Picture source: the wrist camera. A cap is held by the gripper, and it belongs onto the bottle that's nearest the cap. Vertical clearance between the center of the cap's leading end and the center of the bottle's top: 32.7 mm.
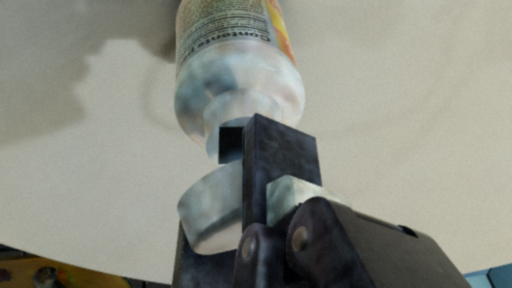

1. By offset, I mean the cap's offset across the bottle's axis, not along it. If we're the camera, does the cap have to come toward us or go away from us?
away from us
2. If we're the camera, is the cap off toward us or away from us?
toward us
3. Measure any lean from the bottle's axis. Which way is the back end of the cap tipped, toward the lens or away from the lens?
Away from the lens
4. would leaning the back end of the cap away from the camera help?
no
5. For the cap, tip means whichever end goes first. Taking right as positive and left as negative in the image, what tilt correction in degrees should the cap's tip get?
16°
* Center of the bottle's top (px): [245, 145]
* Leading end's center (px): [237, 188]
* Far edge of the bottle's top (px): [248, 171]
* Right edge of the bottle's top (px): [285, 141]
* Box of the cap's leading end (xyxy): [177, 152, 293, 219]
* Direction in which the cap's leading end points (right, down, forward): [-0.40, -0.81, 0.44]
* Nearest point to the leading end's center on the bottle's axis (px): [254, 215]
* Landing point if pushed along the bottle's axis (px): [229, 117]
